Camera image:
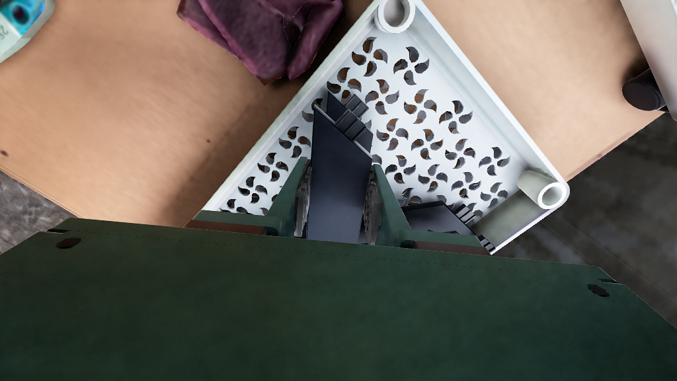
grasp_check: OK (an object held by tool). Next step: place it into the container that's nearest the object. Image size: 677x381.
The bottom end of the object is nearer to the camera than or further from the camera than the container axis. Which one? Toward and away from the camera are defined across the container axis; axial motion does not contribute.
further
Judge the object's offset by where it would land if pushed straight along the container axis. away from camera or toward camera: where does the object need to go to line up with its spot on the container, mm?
toward camera, 2 mm
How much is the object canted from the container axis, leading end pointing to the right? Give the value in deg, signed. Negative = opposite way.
1
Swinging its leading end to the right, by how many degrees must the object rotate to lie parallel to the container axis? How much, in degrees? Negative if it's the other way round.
-1
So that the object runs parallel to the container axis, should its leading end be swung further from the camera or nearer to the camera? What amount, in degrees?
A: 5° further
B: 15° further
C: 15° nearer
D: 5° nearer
A
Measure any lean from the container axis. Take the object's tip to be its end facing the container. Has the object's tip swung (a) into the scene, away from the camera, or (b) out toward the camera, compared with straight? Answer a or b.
b
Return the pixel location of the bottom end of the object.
[329, 265]
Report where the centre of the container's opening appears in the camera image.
[330, 252]
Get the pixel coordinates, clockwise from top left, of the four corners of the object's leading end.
[327, 88], [503, 253], [329, 360], [167, 275]
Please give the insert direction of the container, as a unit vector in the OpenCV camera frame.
[0.00, -0.43, 0.90]
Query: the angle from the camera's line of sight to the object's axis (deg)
45°
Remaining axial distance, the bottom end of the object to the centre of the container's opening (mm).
11 mm
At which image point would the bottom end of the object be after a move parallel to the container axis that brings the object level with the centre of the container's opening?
[329, 254]
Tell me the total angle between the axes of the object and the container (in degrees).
5°
